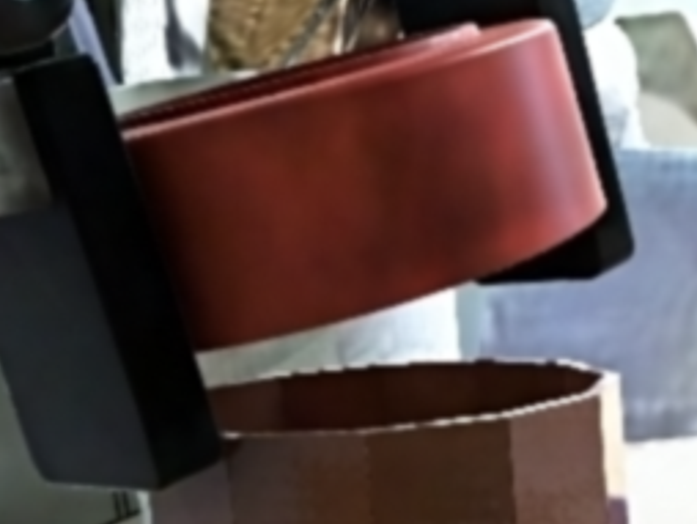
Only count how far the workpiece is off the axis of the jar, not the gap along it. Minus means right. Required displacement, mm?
-2.8 mm
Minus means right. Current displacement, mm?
2.8 mm
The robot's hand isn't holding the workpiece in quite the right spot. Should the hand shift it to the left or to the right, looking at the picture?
It should shift it to the right.
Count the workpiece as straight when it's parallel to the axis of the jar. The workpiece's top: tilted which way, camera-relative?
Toward the camera.
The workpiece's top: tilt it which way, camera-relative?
Away from the camera.
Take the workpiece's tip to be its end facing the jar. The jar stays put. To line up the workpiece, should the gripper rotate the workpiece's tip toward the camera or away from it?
Rotate the tip 6° toward the camera.
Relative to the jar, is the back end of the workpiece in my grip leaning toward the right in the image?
No
